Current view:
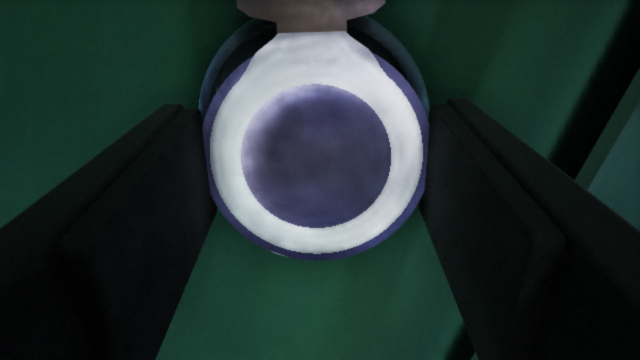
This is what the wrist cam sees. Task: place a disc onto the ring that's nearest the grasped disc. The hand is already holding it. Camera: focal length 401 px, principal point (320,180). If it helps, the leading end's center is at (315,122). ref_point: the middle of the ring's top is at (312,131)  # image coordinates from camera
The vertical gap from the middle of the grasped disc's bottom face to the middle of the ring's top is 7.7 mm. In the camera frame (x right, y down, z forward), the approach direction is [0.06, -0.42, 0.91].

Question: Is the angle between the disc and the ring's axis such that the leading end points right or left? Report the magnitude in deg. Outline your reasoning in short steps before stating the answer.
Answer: Leading end at (315,122)
10 mm back along its center line: (313,134)
If it were straight, that would be at (311,139)
The difference has a component of 1.5 px right
At about 6.02 px/mm, that's 1.5 / 6.02 = 0.2 mm
Its rear end leans asin(0.2 / 10) = 1° that way, so its leading end points left
=> Left, 1 deg
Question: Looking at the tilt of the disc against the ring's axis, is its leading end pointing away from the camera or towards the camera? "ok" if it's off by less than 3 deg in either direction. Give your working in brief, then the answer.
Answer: If it were straight, the disc would be seen about 17° from end-on
It's seen about 12° from end-on
Its rear end leans 17 - 12 = 5° towards the camera, so its leading end points away from the camera
=> Away
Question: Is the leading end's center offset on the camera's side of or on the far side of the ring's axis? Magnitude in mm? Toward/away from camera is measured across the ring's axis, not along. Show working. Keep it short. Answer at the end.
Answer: Leading end at (315,122), ring at (312,131)
Gap along the axis ≈ 7.7 mm
Pushed straight on, it lands at (317,111)
Its miss has a component of 21.2 px towards the camera
Scale that way ≈ 4.62 px/mm
Offset = 21.2 / 4.62 = 4.6 mm
=> Camera's side, 4.6 mm
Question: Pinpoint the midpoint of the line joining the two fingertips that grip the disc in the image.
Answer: (316,160)
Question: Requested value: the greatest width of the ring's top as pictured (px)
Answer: 236 px
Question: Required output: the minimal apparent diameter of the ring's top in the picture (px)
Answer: 224 px
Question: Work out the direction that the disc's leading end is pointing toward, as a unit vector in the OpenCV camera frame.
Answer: [0.01, -0.35, 0.94]
